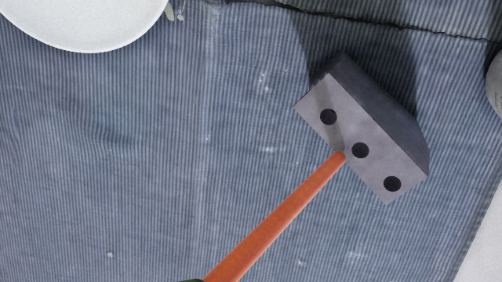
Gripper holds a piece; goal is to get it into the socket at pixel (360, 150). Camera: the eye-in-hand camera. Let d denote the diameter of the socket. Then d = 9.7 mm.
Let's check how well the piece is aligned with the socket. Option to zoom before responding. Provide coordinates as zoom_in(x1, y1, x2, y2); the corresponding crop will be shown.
zoom_in(300, 110, 400, 210)
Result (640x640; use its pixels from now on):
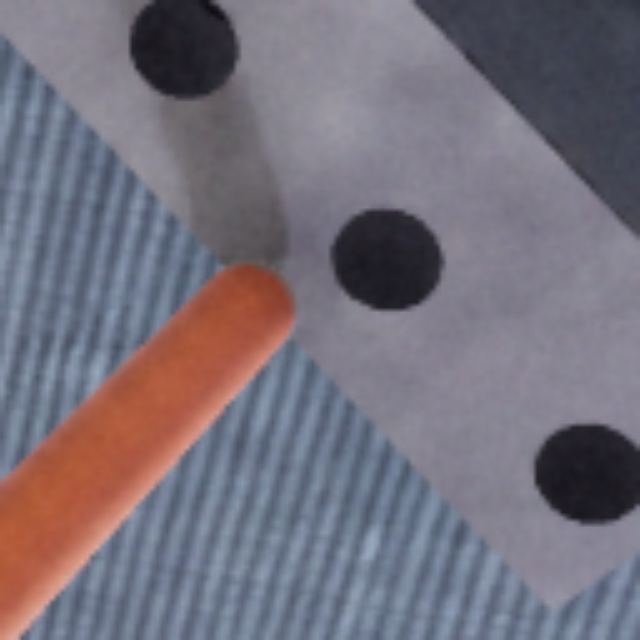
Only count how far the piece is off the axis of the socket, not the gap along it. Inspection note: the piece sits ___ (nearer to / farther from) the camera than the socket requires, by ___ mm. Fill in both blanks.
Farther from, 8 mm
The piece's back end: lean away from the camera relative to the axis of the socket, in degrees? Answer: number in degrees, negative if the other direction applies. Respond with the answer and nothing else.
-2.4
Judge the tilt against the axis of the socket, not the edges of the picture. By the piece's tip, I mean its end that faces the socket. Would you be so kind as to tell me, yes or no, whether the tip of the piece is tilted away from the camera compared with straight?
Yes
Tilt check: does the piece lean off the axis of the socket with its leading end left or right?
Right
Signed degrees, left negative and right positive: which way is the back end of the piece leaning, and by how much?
-6.0°
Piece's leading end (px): (254, 303)
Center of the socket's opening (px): (386, 260)
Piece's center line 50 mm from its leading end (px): (75, 488)
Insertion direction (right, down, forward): [0.35, -0.33, 0.88]
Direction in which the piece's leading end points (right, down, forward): [0.43, -0.25, 0.87]
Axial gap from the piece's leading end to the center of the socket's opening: 0.3 cm
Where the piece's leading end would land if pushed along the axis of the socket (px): (260, 290)
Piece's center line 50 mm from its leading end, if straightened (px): (127, 543)
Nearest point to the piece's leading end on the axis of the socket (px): (381, 272)
